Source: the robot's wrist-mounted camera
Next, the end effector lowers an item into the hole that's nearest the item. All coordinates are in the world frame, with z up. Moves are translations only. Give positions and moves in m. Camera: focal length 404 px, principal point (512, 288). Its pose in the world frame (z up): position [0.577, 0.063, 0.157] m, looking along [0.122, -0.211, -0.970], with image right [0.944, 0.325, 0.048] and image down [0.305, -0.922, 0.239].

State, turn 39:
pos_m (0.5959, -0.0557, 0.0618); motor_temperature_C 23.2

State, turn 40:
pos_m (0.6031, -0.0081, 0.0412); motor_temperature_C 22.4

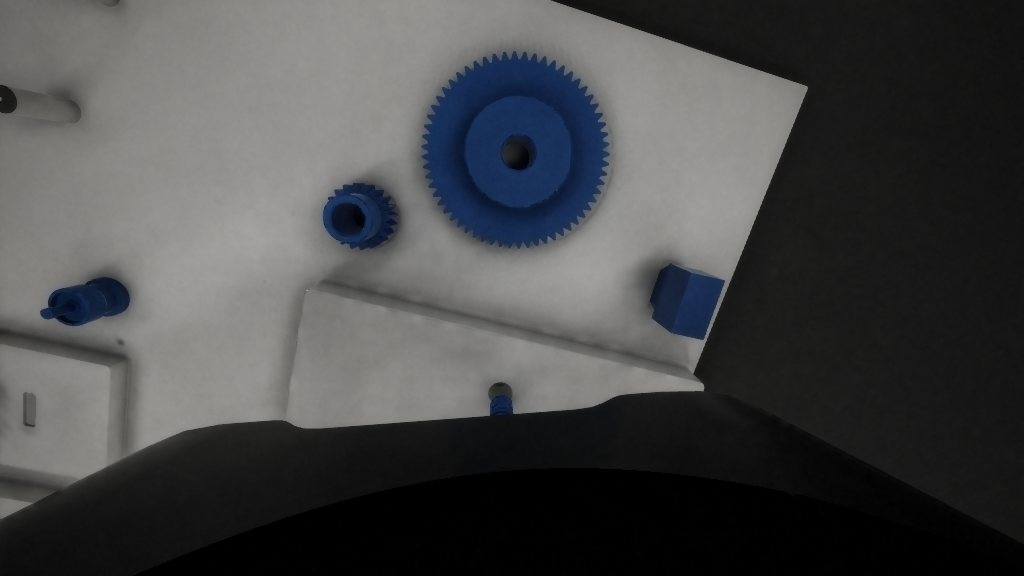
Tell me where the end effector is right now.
(0.6031, -0.0081, 0.0412)

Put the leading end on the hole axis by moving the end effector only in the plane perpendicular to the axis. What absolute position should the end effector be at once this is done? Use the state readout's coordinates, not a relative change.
(0.6020, -0.0057, 0.0412)

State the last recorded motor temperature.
22.4 C
